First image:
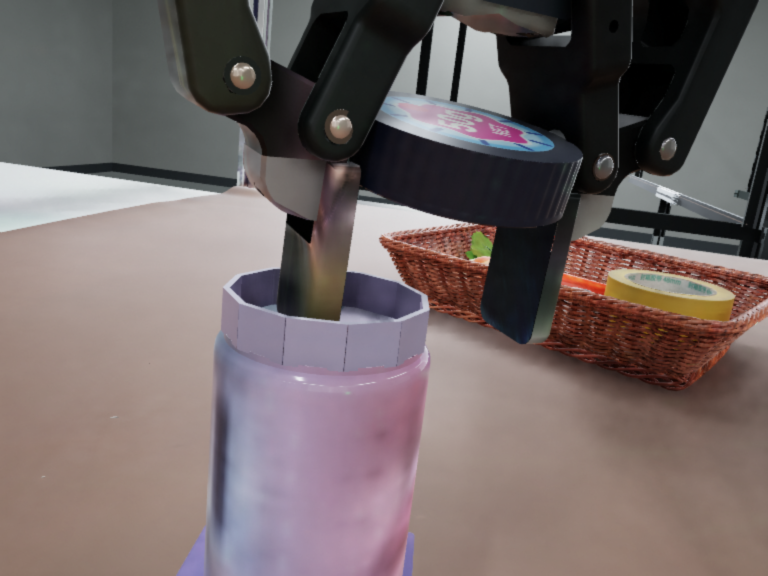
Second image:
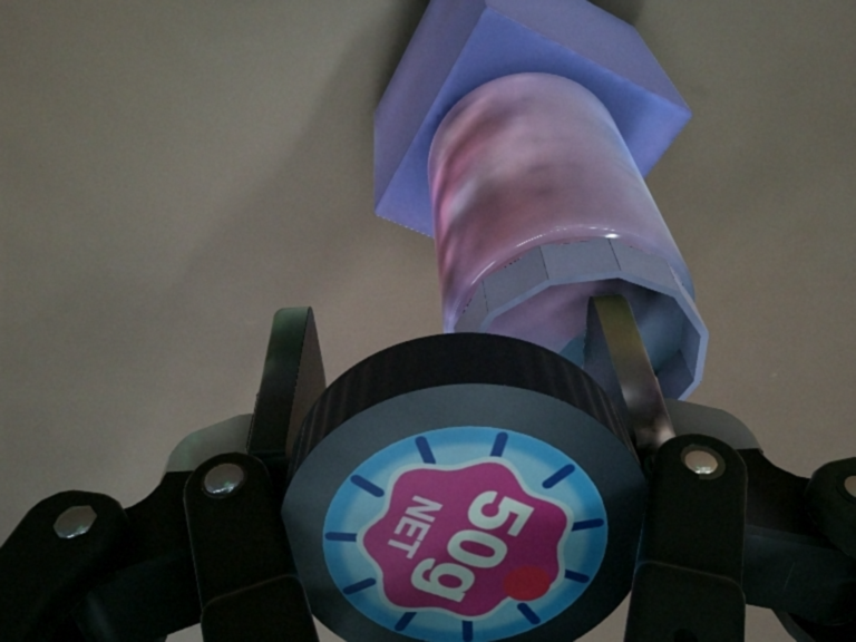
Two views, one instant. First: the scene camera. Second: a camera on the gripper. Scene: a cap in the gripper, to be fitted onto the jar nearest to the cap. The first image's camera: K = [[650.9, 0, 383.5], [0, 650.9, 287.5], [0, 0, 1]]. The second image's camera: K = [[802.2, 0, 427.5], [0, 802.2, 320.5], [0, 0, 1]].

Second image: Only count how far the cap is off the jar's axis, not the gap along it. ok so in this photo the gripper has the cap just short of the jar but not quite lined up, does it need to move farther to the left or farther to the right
farther to the right
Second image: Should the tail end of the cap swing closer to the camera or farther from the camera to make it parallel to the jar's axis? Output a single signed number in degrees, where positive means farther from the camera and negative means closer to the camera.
13
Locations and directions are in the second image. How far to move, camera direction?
8.3 mm away from the camera.
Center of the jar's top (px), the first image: (329, 291)
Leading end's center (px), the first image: (447, 182)
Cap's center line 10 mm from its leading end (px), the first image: (459, 138)
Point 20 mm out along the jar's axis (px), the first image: (337, 201)
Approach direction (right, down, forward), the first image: [-0.11, 0.96, 0.25]
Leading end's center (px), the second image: (460, 480)
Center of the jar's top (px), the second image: (581, 372)
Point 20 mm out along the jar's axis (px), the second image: (605, 457)
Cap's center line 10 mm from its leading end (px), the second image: (465, 525)
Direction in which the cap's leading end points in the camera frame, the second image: [-0.02, -0.46, 0.89]
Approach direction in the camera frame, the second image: [-0.05, -0.64, 0.76]
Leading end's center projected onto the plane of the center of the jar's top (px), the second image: (448, 363)
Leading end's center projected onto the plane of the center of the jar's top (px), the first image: (433, 294)
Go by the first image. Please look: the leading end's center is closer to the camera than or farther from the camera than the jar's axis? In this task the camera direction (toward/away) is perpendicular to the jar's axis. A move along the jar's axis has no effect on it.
Farther
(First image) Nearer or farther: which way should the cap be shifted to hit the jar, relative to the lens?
Nearer
